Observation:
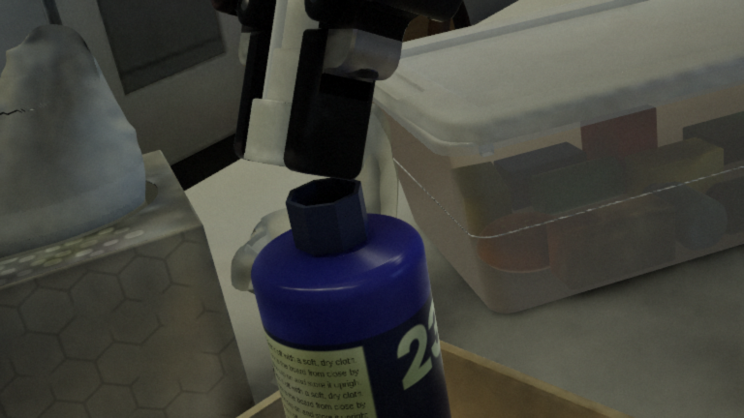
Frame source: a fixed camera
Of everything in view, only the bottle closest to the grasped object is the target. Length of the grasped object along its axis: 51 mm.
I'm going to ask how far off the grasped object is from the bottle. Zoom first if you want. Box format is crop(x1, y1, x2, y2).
crop(140, 0, 470, 330)
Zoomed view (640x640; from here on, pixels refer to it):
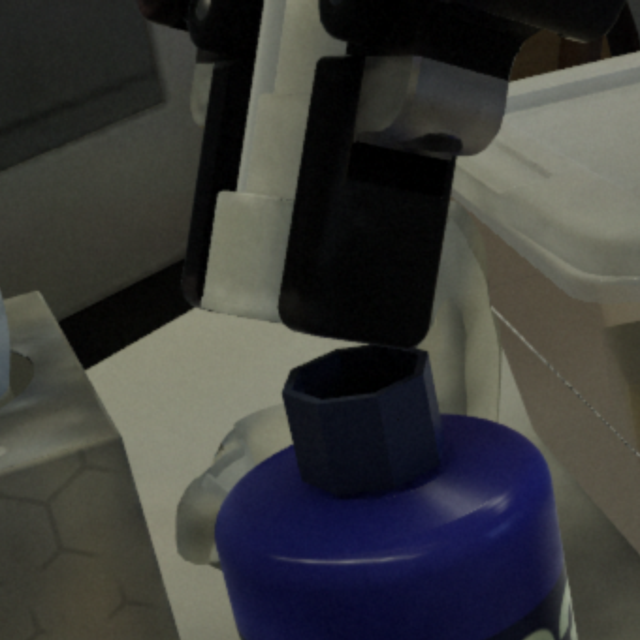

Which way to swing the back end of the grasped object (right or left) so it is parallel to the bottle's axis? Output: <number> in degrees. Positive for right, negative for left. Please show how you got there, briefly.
Bottom at [295, 321]
30 mm back along its center line: [324, 117]
If it were straight, that would be at [250, 122]
The difference has a component of 74.1 px right
At about 7.04 px/mm, that's 74.1 / 7.04 = 10.5 mm
Its back end leans asin(10.5 / 30) = 20° that way, so its bottom points left
Answer: -20

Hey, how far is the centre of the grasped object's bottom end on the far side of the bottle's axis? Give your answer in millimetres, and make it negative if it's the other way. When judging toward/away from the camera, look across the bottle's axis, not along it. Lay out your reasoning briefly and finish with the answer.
Bottom at [295, 321], bottle at [355, 371]
Gap along the axis ≈ 6.8 mm
Pushed straight on, it lands at [304, 363]
Its miss has a component of 18.6 px away from the camera
Scale that way ≈ 2.41 px/mm
Offset = 18.6 / 2.41 = 7.7 mm
Answer: +7.7

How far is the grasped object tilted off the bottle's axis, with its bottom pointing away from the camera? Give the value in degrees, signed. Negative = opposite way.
-16

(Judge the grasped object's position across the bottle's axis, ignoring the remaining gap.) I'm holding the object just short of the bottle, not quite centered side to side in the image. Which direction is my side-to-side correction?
Rightward.

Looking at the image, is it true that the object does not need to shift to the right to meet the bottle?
No

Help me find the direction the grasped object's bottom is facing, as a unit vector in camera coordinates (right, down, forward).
[-0.15, 0.98, 0.09]

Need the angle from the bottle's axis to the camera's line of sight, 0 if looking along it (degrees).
69
